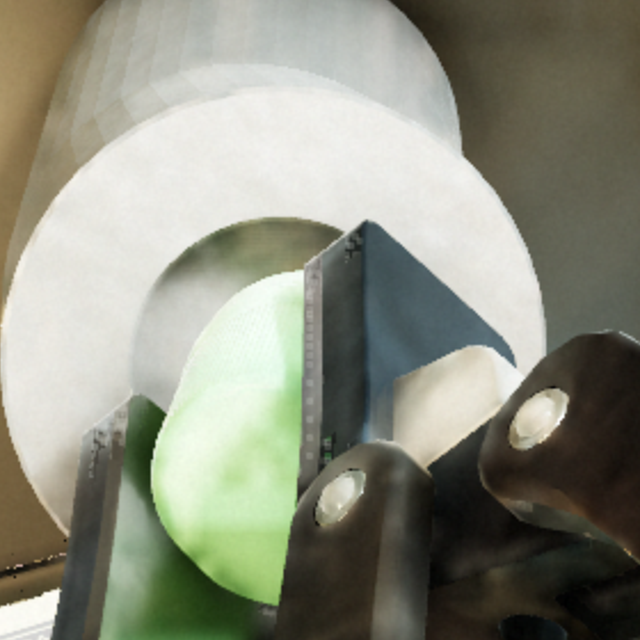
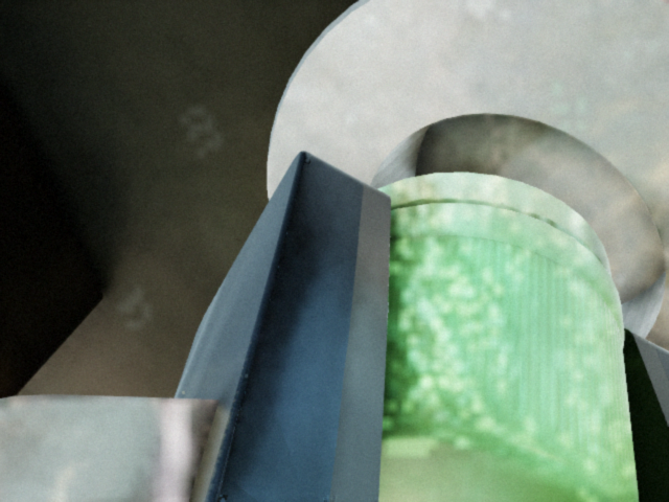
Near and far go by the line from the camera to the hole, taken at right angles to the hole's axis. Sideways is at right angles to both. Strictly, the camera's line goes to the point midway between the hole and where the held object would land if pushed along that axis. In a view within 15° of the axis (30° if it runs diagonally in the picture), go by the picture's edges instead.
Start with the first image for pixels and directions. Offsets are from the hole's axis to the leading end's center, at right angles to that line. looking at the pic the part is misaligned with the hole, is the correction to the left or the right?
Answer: to the left
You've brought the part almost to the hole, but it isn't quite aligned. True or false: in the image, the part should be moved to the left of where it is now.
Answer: True
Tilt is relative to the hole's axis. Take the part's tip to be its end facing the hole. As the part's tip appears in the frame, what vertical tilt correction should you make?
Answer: Tip tilted down
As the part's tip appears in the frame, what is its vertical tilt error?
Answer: Tip tilted up
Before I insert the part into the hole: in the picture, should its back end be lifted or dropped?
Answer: Lifted
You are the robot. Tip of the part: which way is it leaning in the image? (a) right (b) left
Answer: a
